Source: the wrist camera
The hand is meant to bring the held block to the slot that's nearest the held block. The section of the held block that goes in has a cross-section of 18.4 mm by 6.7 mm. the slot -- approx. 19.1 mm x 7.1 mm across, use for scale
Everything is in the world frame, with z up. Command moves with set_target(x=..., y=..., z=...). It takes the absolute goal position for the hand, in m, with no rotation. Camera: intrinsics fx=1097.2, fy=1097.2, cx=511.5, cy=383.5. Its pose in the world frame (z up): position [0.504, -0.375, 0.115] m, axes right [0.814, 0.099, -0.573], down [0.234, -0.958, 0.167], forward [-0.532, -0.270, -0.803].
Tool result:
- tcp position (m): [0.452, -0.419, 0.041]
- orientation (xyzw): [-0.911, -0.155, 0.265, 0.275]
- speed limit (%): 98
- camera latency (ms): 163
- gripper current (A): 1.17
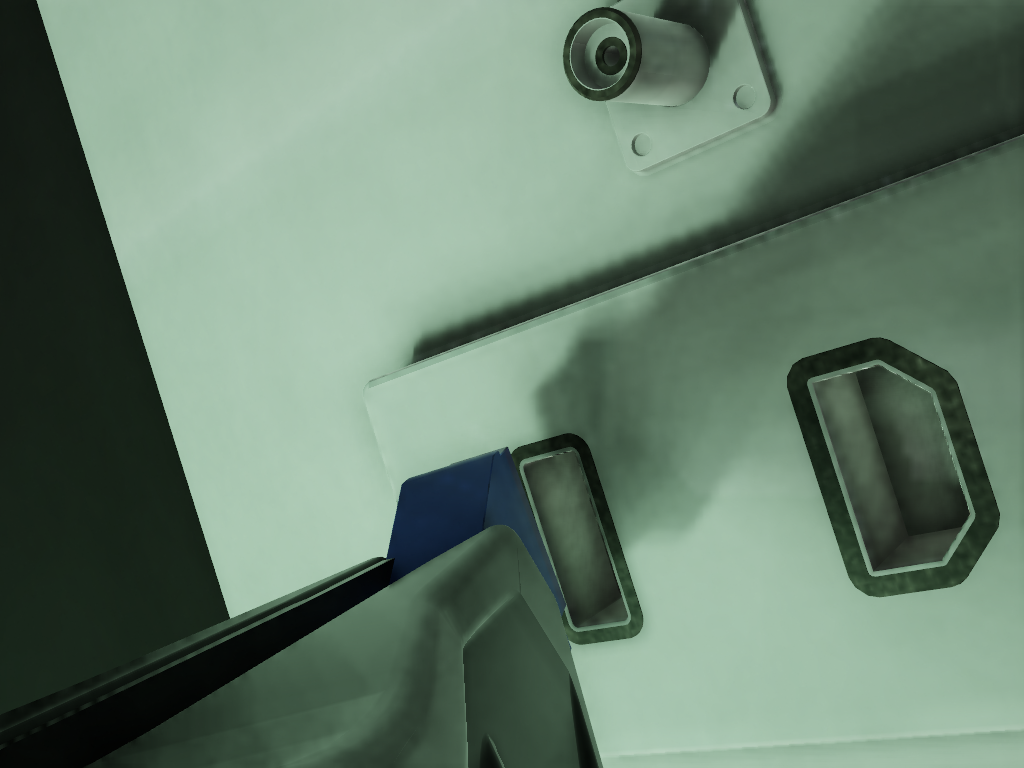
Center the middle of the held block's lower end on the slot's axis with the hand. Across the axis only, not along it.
set_target(x=0.455, y=-0.421, z=0.041)
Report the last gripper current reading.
1.17 A
